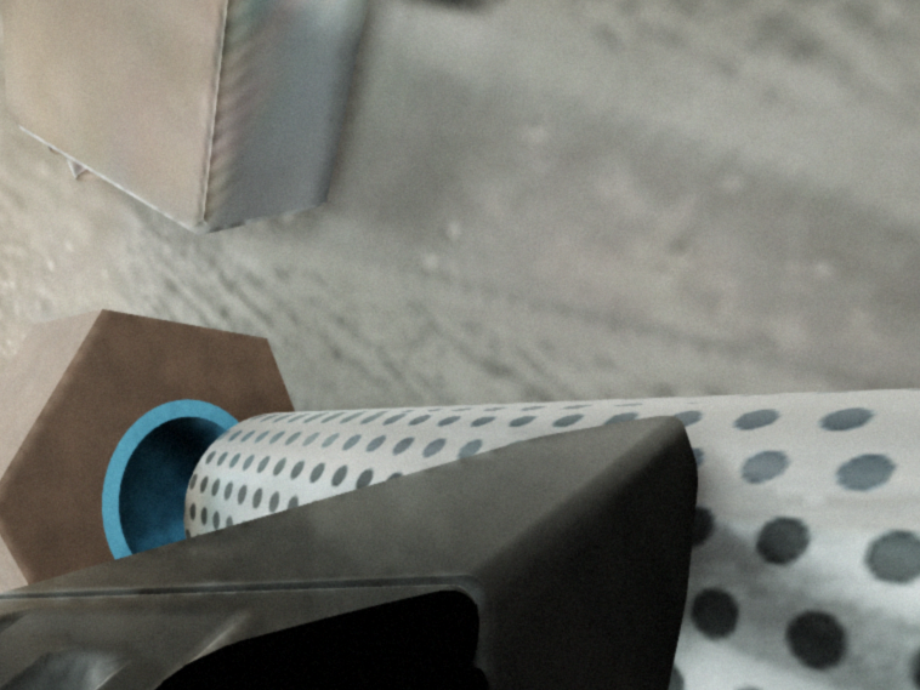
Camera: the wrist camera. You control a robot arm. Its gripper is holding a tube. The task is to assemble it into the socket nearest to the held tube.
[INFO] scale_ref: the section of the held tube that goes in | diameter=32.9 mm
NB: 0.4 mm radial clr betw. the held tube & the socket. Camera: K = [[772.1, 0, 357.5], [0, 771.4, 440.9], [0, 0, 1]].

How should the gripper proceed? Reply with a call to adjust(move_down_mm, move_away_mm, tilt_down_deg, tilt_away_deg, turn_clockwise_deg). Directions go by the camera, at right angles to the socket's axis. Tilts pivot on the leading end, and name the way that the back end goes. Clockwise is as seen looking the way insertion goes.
adjust(-1.2, 7.9, -4, 20, 0)
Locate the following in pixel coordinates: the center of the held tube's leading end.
(281, 511)
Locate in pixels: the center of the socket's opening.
(192, 500)
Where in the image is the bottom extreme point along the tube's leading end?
(271, 611)
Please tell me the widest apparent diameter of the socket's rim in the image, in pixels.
168 px
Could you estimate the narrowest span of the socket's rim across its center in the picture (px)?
135 px
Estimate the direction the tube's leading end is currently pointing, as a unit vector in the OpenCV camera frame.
[-0.49, -0.02, 0.87]
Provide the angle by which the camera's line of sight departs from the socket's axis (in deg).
38°
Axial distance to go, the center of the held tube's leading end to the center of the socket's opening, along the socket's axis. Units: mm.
34.0 mm
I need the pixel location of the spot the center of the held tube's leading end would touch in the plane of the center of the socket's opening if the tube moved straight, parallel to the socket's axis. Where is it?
(158, 503)
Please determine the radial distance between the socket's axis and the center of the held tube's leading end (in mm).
8.0 mm
